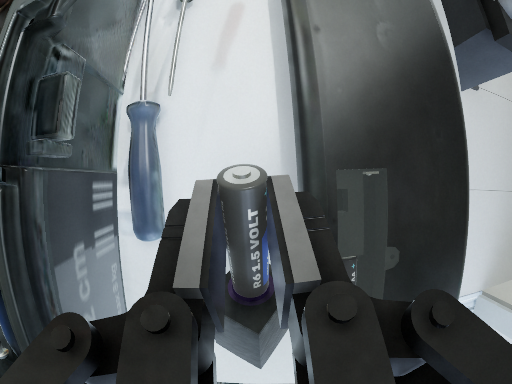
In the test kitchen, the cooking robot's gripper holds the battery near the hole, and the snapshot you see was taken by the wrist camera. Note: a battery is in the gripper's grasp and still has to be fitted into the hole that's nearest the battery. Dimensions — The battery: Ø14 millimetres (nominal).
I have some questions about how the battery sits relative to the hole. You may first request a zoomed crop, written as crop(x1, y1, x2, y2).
crop(180, 190, 330, 340)
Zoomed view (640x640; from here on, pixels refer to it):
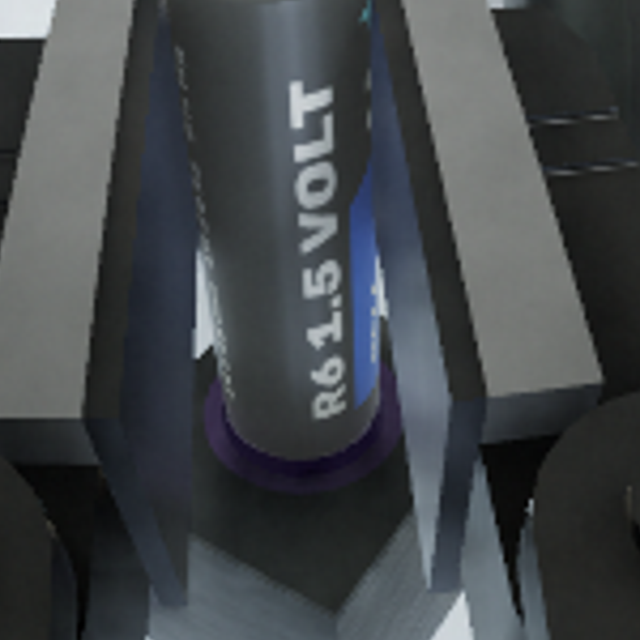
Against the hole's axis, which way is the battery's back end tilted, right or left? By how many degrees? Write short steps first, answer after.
Leading end at x=302, y=401
30 mm back along its center line: x=280, y=154
If it were straight, that would be at x=283, y=155
The difference has a component of 2.5 px left
At about 13.68 px/mm, that's 2.5 / 13.68 = 0.2 mm
Its back end leans asin(0.2 / 30) = 0° that way
Final answer: 0°
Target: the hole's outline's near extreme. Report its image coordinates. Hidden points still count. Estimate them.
x=309, y=476
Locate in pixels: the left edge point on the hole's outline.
x=222, y=414
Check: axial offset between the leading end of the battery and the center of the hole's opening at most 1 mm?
yes
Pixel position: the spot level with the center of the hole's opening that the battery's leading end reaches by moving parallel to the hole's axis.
x=302, y=404
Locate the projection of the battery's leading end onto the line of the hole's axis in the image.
x=303, y=406
